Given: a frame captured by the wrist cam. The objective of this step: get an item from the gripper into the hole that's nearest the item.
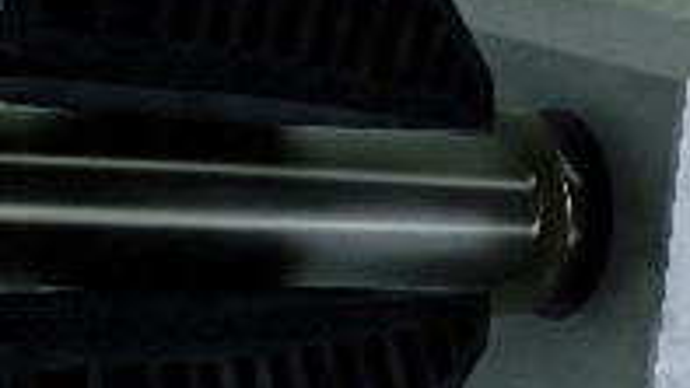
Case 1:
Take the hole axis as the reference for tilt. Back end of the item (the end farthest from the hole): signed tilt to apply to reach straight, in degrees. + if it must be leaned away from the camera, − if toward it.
11°
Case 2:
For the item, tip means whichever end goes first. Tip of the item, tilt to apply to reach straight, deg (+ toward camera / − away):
11°
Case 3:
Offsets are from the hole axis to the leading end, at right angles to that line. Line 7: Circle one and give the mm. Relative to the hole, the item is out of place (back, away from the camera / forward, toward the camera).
Forward, toward the camera, 2 mm
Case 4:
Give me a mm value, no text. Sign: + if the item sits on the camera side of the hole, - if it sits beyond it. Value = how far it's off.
2
